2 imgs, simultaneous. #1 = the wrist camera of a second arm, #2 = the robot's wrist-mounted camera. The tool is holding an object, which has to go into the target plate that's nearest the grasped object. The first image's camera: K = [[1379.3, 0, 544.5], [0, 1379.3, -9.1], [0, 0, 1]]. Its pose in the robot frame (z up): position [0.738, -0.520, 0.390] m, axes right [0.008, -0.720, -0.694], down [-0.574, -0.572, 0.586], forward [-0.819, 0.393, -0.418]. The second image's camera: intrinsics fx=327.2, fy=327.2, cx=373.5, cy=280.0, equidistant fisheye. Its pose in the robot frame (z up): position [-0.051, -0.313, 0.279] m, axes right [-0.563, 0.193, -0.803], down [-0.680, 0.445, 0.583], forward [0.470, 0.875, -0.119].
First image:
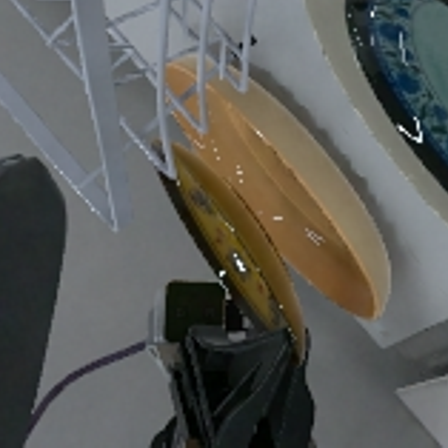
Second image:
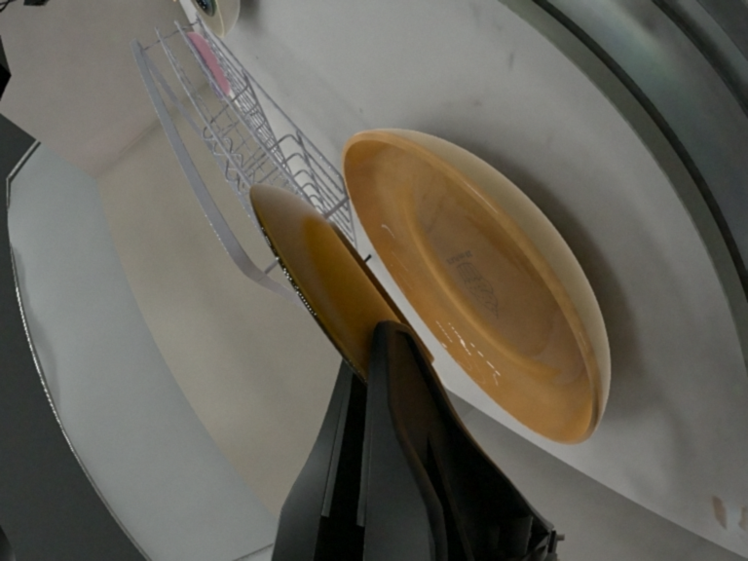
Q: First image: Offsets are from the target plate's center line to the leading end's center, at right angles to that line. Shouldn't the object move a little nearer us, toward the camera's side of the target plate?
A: No
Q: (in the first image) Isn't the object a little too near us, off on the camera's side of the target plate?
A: Yes
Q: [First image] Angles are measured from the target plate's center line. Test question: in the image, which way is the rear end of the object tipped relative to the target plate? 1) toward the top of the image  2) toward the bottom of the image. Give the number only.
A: 1
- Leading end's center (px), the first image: (253, 233)
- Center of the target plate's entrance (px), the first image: (265, 194)
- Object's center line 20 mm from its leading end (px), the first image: (222, 254)
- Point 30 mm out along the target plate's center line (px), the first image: (225, 227)
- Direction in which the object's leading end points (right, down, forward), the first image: [0.76, -0.49, 0.42]
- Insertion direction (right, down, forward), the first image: [0.69, -0.59, 0.42]
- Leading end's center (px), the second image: (384, 289)
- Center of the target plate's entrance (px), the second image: (448, 305)
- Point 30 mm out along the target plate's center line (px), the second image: (404, 339)
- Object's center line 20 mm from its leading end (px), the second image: (350, 314)
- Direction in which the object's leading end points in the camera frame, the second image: [0.81, -0.59, 0.00]
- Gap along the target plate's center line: 25 mm
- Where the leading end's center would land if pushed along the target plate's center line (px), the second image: (423, 260)
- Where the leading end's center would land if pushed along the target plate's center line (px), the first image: (286, 205)
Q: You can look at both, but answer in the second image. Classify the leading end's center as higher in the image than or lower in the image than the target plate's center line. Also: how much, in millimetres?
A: Higher, 26 mm
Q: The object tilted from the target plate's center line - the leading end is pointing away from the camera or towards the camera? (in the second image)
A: Towards
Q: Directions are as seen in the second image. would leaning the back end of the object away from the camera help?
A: no
